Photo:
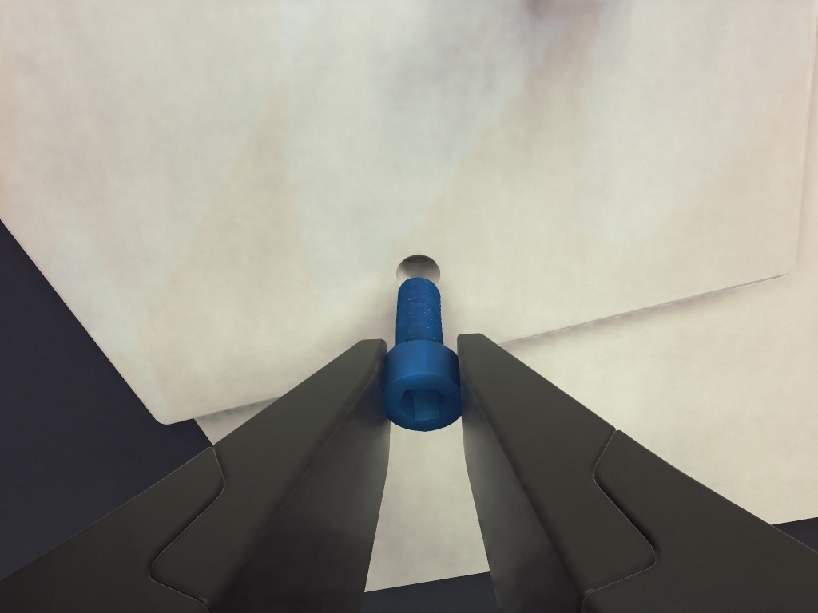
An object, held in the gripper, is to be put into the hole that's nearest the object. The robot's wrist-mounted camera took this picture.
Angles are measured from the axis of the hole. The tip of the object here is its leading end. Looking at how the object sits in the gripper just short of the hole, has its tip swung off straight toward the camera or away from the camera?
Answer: Its tip has swung 5° toward the camera.
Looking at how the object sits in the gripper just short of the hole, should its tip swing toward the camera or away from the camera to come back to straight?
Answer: Its tip should swing 5° away from the camera.
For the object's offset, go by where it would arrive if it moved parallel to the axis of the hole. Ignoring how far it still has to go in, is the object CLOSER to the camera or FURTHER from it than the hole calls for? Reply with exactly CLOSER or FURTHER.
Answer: CLOSER
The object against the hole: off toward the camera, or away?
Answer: toward the camera
